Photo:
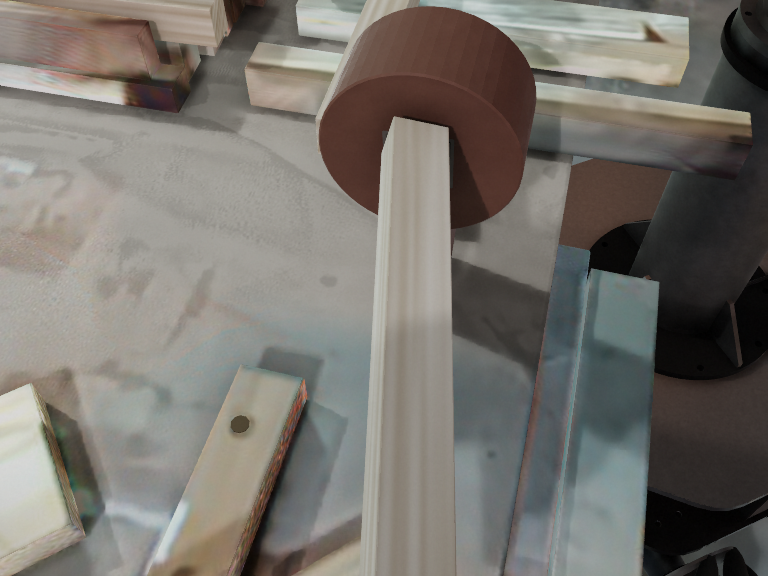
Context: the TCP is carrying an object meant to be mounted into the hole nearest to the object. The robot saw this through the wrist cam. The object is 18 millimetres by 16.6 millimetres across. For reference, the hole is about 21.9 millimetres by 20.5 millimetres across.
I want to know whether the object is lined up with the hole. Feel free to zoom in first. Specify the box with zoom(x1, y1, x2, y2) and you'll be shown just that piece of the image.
zoom(290, 10, 590, 310)
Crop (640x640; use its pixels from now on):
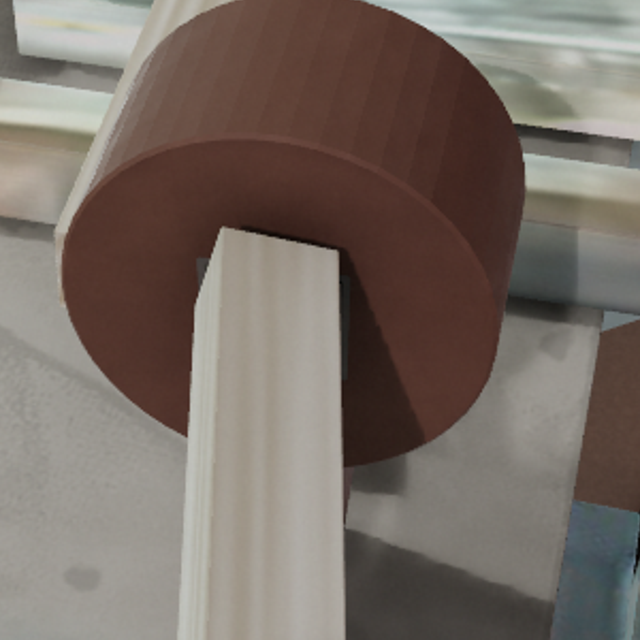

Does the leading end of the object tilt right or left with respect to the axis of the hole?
Left

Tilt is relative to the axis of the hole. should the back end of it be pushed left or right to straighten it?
left

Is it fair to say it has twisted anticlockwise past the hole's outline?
No

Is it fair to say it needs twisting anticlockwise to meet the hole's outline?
Yes

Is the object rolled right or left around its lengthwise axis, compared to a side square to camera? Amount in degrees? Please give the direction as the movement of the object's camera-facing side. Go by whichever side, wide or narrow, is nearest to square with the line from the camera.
14.7° right

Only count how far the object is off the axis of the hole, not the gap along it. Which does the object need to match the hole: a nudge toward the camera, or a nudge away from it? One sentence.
It needs a nudge away from the camera.

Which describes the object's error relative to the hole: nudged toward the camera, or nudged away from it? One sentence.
It's nudged toward the camera.

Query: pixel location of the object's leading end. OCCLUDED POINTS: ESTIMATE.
[265, 277]

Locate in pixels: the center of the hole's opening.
[273, 320]

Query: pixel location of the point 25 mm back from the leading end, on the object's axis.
[263, 402]

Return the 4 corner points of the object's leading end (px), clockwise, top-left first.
[221, 225], [339, 250], [307, 326], [194, 304]

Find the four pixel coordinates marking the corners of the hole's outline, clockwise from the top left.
[204, 263], [342, 280], [339, 375], [209, 357]

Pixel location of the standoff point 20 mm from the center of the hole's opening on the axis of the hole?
[246, 410]

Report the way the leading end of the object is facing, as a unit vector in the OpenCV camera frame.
[0.04, -0.82, 0.57]

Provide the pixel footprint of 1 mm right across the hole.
6.2

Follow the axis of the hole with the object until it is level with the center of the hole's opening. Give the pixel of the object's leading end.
[274, 249]

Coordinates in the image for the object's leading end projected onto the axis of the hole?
[265, 348]
